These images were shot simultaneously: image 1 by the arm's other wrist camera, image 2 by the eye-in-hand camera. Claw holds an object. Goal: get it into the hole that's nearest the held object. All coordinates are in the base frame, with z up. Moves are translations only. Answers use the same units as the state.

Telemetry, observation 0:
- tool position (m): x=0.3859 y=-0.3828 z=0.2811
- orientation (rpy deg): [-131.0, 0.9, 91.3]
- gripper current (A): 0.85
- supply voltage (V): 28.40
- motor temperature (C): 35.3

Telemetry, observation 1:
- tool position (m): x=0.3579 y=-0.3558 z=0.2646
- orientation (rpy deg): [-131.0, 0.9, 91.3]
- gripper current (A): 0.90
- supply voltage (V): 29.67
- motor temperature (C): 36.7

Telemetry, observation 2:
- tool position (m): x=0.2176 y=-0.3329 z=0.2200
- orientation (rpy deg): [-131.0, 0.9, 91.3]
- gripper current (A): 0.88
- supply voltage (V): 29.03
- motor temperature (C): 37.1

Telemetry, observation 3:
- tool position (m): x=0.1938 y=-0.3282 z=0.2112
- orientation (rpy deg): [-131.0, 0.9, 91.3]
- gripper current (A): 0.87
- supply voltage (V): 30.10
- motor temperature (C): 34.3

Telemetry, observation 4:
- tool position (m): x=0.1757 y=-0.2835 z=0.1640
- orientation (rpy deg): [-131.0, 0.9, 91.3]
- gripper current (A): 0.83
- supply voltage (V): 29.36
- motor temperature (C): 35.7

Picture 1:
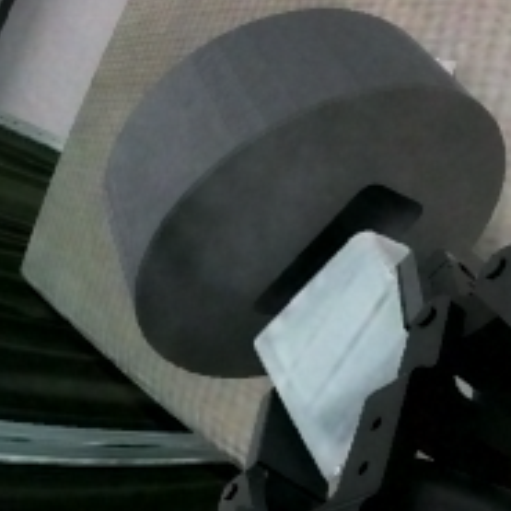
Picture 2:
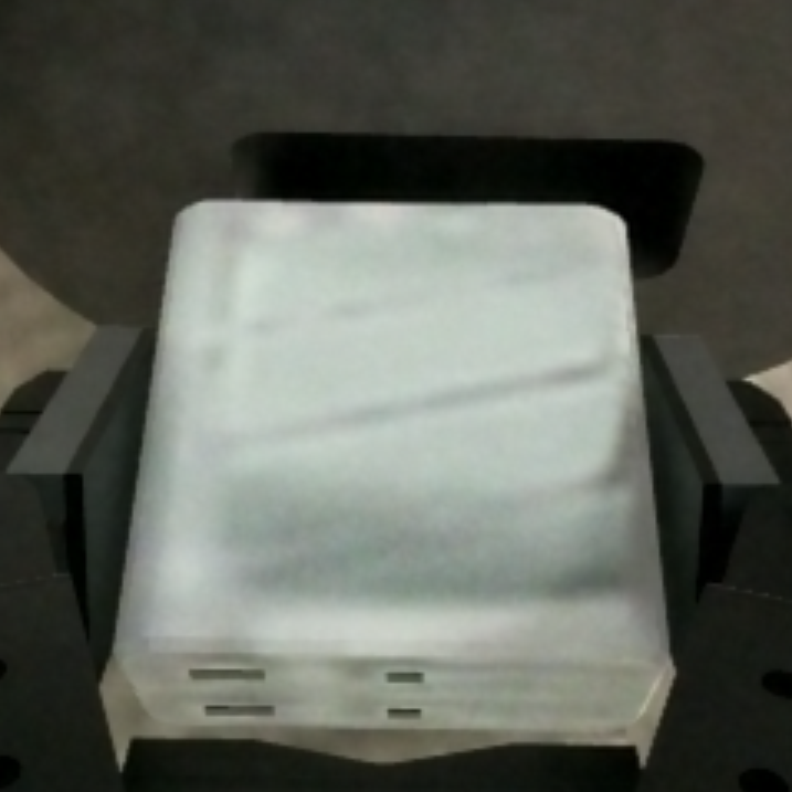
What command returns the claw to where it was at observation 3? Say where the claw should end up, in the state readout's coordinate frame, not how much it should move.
x=0.1938 y=-0.3282 z=0.2112
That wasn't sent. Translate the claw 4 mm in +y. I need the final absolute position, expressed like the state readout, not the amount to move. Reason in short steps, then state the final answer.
Now at x=0.1757 y=-0.2835 z=0.1640
Move by x=0.0000 y=0.0040 z=0.0000
x: 0.1757 + 0.0000 = 0.1757
y: -0.2835 + 0.0040 = -0.2795
z: 0.1640 + 0.0000 = 0.1640
So: x=0.1757 y=-0.2795 z=0.1640
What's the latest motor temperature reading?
35.7 C
